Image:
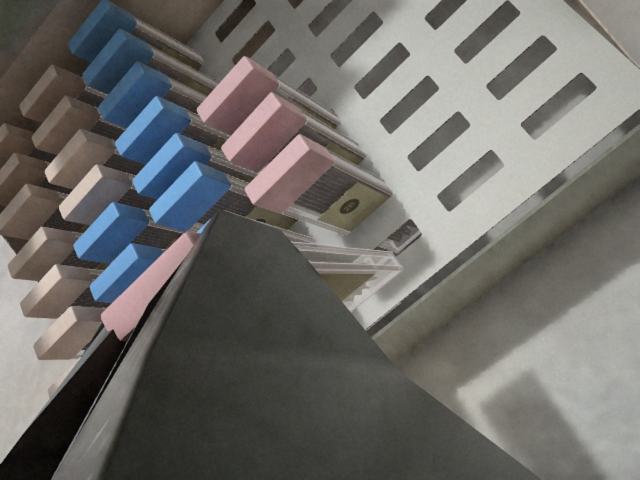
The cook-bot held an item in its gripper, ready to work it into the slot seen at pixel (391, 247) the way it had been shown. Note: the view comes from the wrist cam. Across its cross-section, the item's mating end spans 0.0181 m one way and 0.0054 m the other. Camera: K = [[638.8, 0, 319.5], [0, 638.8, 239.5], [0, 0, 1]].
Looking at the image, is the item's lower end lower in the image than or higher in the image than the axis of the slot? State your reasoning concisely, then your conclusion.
Leading end at (369, 283), slot at (391, 247)
Gap along the axis ≈ 17.6 mm
Pushed straight in, it lands at (402, 291)
Its miss has a component of 38.7 px toward the bottom of the picture
Scale that way ≈ 3.91 px/mm
Offset = 38.7 / 3.91 = 9.9 mm
Final answer: lower
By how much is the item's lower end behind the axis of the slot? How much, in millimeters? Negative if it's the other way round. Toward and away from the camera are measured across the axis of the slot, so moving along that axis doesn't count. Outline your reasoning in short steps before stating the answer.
Leading end at (369, 283), slot at (391, 247)
Gap along the axis ≈ 17.6 mm
Pushed straight in, it lands at (402, 291)
Its miss has a component of 22.6 px toward the viewer
Scale that way ≈ 3.53 px/mm
Offset = 22.6 / 3.53 = 6.4 mm
Final answer: -6.4
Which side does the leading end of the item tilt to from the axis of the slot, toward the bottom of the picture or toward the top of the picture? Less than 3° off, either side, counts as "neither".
up
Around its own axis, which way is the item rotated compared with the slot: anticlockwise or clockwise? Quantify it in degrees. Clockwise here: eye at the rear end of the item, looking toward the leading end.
1° clockwise
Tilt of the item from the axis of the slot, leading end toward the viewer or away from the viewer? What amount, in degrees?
7° away
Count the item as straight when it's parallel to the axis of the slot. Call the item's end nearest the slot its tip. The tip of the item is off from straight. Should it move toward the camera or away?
toward
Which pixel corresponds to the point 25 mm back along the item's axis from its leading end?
(320, 285)
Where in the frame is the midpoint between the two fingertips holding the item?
(150, 270)
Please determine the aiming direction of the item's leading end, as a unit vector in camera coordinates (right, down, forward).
[0.45, 0.05, 0.89]
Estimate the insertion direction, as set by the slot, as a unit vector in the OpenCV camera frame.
[0.53, 0.16, 0.83]
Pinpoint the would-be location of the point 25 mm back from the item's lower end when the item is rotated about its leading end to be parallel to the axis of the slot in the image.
(310, 270)
